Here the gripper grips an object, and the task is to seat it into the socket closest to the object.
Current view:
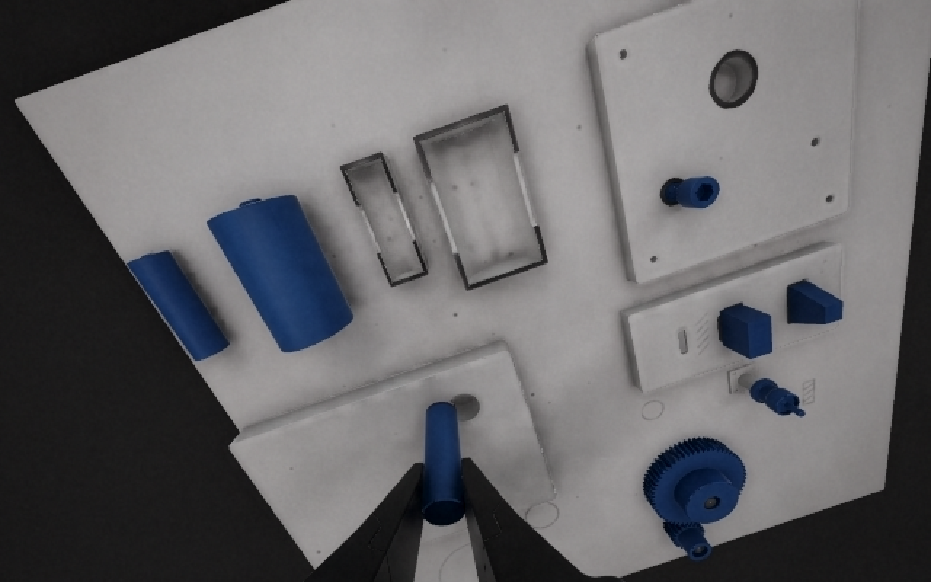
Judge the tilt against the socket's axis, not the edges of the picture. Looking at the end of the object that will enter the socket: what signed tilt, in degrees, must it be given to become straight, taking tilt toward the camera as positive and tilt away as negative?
-7°

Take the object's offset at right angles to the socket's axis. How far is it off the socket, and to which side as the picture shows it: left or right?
12 mm to the left

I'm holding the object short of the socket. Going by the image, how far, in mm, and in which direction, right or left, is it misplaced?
12 mm, left

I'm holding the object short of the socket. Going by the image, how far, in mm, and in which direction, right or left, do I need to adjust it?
12 mm, right
